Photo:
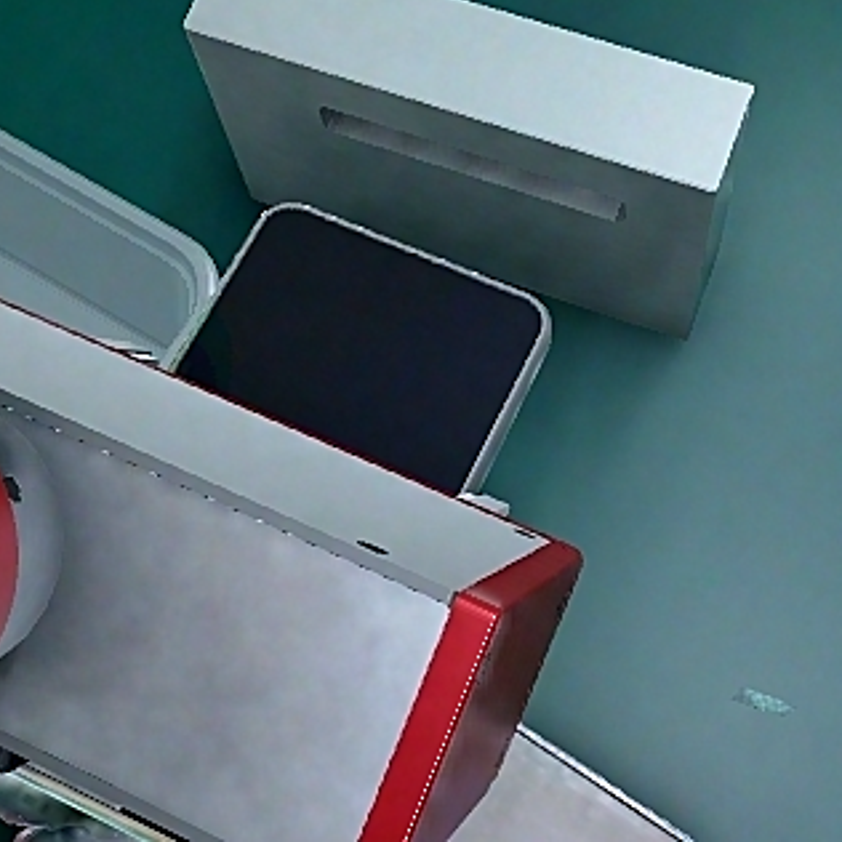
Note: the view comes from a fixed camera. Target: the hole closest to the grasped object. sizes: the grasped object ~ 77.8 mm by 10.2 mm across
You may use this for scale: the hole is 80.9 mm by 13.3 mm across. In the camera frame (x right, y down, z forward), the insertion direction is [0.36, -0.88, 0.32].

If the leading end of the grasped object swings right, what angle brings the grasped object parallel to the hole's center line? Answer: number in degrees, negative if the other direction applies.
-5

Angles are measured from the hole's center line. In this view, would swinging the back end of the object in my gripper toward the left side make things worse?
Yes

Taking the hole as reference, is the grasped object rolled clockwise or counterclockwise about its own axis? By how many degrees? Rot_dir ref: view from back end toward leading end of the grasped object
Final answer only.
0°

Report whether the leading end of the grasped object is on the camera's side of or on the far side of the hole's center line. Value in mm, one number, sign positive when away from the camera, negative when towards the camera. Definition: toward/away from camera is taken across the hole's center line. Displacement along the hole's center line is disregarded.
-1.4

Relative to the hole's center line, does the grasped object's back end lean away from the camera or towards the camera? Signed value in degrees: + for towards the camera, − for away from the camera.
6

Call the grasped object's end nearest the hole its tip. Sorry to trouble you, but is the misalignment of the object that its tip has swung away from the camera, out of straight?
Yes

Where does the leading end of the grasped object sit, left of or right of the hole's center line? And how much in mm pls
3.6 mm left

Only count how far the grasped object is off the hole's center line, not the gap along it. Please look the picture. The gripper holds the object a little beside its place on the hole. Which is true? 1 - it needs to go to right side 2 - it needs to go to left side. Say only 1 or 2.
1

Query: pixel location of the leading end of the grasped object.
(416, 254)

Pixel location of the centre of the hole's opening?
(470, 164)

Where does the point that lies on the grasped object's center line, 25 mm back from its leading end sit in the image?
(371, 338)

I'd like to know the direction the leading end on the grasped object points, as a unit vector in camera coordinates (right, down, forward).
[0.43, -0.80, 0.42]

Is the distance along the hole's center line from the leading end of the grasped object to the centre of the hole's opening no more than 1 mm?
No

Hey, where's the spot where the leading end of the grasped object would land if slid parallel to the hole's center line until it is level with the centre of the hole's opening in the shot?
(457, 156)

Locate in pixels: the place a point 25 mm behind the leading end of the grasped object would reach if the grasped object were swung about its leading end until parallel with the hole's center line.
(378, 346)

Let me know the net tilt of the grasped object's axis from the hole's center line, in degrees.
8
